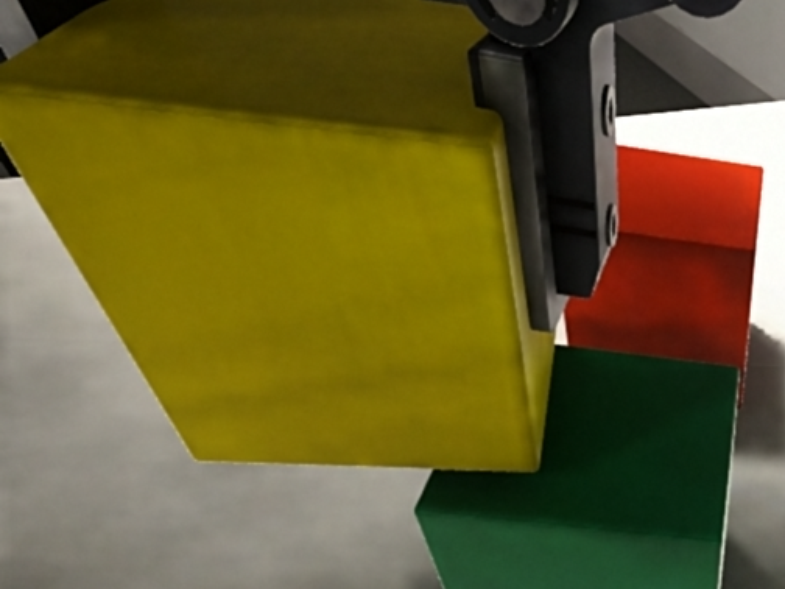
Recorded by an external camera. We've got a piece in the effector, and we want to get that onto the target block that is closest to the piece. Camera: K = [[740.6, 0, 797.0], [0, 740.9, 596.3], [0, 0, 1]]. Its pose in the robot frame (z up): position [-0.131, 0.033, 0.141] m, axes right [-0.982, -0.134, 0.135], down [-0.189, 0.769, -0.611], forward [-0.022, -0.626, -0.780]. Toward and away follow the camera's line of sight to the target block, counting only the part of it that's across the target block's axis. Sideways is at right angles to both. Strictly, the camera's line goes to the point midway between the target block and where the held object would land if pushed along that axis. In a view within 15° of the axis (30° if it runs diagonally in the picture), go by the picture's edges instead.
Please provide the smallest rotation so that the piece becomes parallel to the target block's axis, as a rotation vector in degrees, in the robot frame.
[-1, 1, 0]

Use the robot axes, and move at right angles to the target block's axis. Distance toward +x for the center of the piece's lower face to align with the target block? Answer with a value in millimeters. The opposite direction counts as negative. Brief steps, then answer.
Move to the right ≈ 30.1 mm, along [-0.88, -0.48, 0.00]
Move away from the viewer ≈ -15.6 mm, along [0.48, -0.88, 0.00]
x: 30.1 × -0.88 + -15.6 × 0.48 = -34.0 mm
=> -34.0

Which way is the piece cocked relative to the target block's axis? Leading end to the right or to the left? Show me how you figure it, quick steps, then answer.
Leading end at (404, 375)
30 mm back along its center line: (353, 199)
If it were straight, that would be at (346, 200)
The difference has a component of 6.4 px to the right
At about 7.71 px/mm, that's 6.4 / 7.71 = 0.8 mm
Its top leans asin(0.8 / 30) = 2° that way, so its leading end points to the left
=> left

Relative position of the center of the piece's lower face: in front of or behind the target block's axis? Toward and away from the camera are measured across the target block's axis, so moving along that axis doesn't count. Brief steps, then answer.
Leading end at (404, 375), target block at (597, 427)
Gap along the axis ≈ 3.8 mm
Pushed straight on, it lands at (410, 393)
Its miss has a component of 55.6 px away from the viewer
Scale that way ≈ 3.56 px/mm
Offset = 55.6 / 3.56 = 15.6 mm
=> behind

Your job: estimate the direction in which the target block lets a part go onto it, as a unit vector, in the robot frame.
[0.00, 0.00, -1.00]

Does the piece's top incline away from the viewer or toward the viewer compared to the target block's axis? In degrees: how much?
away, 1°

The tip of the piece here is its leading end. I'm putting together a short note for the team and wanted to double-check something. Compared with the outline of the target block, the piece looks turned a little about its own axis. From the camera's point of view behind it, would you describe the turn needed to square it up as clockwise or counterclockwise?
Clockwise

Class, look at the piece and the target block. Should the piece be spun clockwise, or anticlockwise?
clockwise

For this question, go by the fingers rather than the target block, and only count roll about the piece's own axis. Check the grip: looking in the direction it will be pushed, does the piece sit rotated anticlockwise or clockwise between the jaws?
It sits rotated anticlockwise between the jaws.

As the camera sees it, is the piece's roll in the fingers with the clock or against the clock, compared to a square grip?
against the clock
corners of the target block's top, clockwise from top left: (492, 333), (741, 364), (723, 542), (408, 511)
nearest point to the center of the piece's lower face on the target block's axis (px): (595, 411)
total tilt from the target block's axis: 2°
